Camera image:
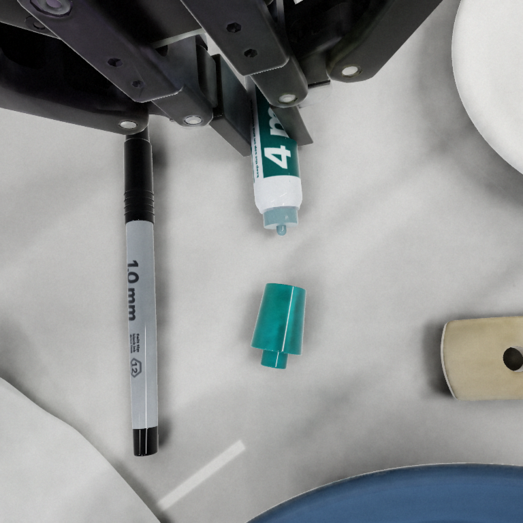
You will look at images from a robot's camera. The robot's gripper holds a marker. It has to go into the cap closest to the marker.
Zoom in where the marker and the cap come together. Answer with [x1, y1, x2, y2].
[180, 100, 380, 300]
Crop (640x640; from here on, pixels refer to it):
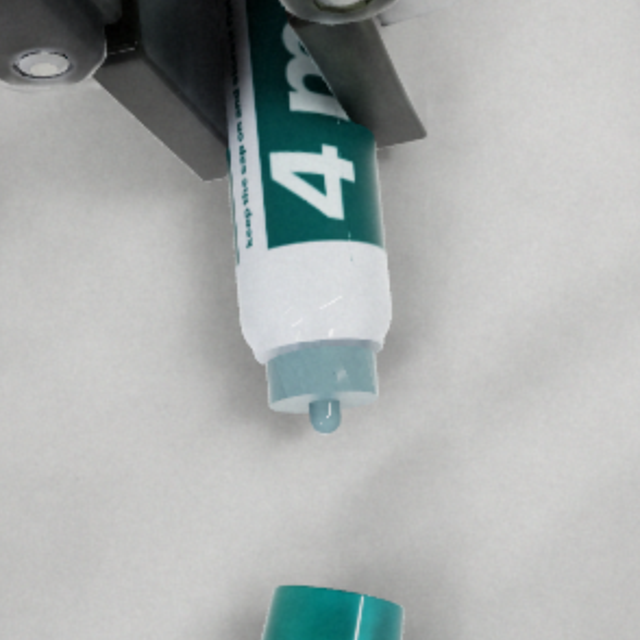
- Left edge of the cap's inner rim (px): (279, 588)
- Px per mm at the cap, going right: 9.0
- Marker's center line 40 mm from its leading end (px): (296, 97)
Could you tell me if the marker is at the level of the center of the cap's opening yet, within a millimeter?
No
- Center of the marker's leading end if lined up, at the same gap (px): (363, 438)
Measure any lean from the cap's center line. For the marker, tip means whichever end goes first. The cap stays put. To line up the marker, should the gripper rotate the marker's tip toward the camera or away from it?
Rotate the tip 5° toward the camera.
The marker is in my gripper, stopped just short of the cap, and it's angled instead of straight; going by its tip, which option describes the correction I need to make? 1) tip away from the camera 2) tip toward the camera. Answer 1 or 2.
2
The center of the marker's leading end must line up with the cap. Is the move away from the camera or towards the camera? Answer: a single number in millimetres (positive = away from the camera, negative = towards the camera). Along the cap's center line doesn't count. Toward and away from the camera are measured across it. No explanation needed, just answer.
-1
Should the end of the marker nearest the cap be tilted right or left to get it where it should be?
left
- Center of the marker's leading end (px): (327, 434)
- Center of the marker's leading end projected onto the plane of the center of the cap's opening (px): (301, 592)
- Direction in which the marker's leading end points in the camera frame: [0.09, 0.99, -0.10]
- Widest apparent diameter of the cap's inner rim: 120 px
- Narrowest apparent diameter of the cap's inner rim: 15 px
